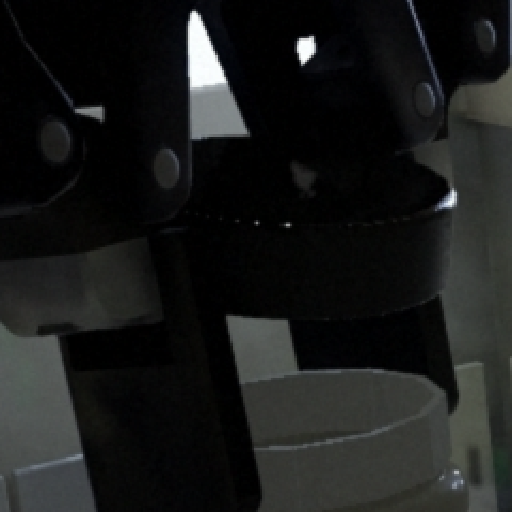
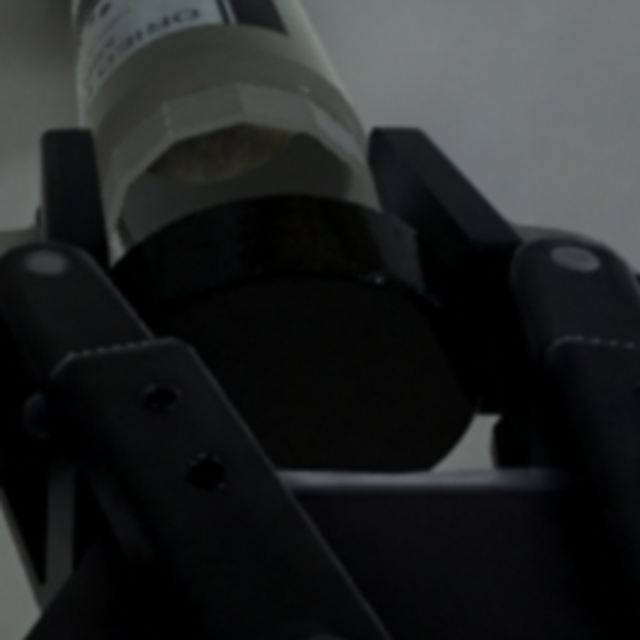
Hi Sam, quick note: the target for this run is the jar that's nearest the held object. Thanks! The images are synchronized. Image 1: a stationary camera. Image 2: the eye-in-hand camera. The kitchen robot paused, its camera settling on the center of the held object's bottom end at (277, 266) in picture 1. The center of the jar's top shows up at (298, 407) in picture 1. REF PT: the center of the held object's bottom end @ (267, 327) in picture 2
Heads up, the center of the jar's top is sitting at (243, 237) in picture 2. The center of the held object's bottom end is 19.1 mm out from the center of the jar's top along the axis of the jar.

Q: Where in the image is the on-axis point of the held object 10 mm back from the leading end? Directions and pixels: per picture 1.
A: (281, 191)
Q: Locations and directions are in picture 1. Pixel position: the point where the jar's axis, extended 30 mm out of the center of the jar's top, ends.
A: (271, 183)
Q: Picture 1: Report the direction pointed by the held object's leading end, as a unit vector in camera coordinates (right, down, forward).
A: [-0.10, 0.94, 0.34]
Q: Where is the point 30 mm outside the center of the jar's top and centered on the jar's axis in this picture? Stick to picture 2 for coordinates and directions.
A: (286, 394)
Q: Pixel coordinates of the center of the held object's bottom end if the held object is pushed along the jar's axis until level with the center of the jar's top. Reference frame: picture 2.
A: (241, 235)
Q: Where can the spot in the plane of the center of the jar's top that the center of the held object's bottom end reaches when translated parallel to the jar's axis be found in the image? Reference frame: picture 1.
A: (294, 408)
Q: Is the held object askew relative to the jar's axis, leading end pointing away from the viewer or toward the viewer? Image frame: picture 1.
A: away
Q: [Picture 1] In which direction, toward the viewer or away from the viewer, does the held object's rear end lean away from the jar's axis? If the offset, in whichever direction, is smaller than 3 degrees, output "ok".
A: toward
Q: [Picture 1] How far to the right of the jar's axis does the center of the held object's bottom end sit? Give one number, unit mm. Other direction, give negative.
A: 0
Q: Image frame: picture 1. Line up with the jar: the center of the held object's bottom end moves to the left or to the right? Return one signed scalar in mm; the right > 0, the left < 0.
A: 0
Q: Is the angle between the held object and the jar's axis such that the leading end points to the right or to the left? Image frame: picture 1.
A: left
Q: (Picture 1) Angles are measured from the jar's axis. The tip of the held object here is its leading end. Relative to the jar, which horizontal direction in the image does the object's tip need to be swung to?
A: Right
